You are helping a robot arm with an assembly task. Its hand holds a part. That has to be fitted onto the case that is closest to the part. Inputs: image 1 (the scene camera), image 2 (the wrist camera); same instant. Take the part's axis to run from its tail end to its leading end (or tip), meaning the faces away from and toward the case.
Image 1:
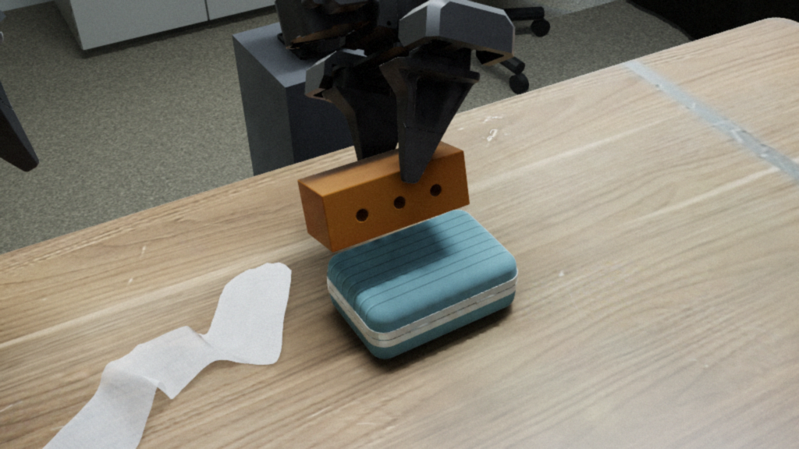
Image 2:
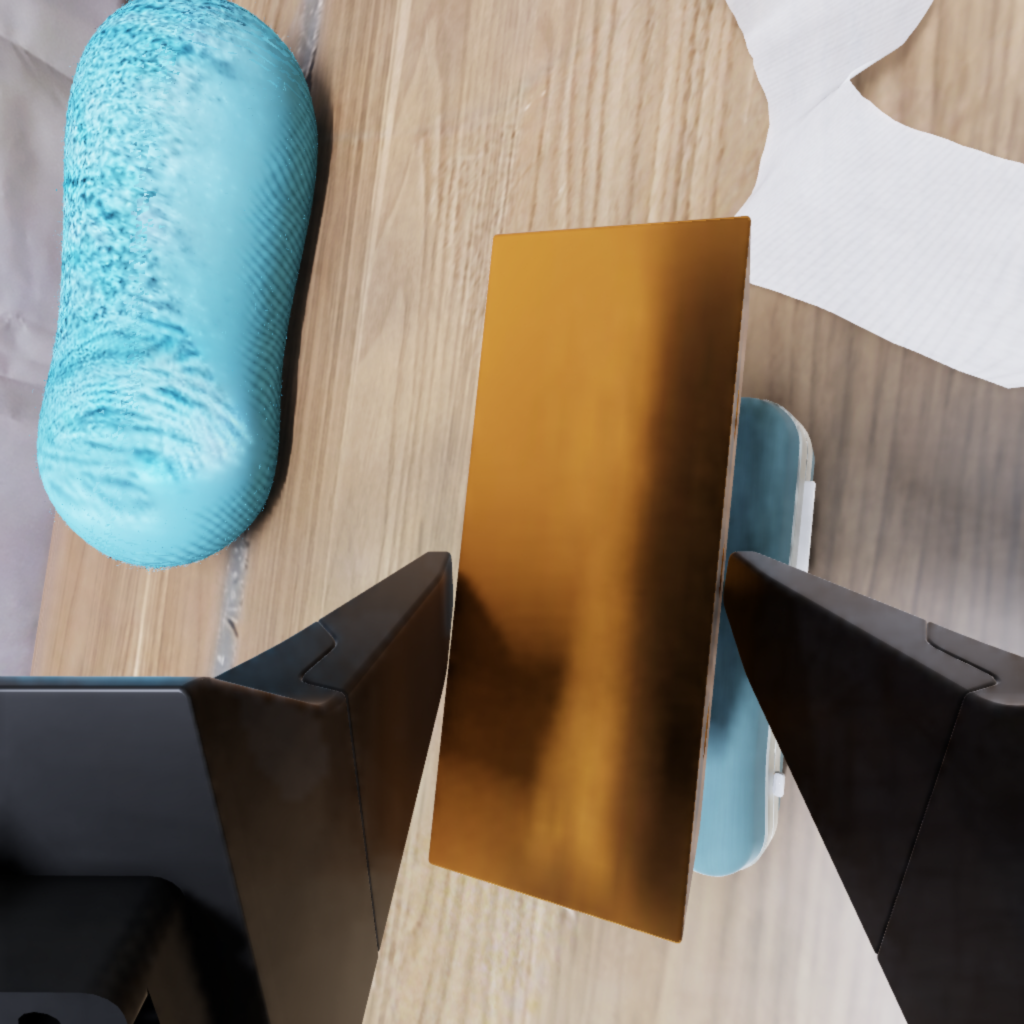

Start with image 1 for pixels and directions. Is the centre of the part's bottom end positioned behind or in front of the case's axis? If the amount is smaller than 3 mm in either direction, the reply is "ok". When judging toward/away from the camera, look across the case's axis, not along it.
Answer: behind
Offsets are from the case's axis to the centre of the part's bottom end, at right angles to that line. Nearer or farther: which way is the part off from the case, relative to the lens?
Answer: Farther
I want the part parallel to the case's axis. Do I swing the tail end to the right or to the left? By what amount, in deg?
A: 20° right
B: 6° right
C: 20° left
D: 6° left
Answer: B
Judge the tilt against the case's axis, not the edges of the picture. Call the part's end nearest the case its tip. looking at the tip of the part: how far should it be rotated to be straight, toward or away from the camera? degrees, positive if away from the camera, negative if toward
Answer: +14°
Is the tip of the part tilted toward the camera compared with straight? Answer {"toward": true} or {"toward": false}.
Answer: {"toward": true}
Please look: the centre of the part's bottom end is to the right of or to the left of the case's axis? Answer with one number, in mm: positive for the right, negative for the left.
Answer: -21.2
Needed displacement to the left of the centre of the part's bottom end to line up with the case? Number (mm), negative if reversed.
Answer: -21.2
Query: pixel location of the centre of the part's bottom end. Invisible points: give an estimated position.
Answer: (389, 219)
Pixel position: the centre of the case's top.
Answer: (421, 257)
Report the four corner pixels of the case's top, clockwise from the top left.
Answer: (329, 255), (460, 206), (515, 259), (377, 315)
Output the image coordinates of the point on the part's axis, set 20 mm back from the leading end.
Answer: (385, 191)
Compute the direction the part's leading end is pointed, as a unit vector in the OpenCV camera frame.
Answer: [0.14, 0.90, 0.40]
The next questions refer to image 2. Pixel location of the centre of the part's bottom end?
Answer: (624, 556)
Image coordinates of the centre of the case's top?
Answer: (607, 610)
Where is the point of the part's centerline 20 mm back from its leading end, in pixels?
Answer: (604, 558)
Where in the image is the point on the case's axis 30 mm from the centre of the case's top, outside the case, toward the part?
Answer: (546, 615)
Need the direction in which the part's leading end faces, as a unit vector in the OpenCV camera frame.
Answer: [0.35, 0.05, 0.94]
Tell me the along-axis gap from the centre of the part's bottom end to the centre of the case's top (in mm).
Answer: 28.6
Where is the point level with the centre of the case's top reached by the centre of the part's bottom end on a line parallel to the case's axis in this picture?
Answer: (674, 561)
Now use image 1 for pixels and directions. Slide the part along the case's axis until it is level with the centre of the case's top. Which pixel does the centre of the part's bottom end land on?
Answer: (390, 251)
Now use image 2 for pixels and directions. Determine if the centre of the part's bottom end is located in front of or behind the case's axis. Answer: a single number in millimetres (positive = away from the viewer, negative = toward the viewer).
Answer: -18.5
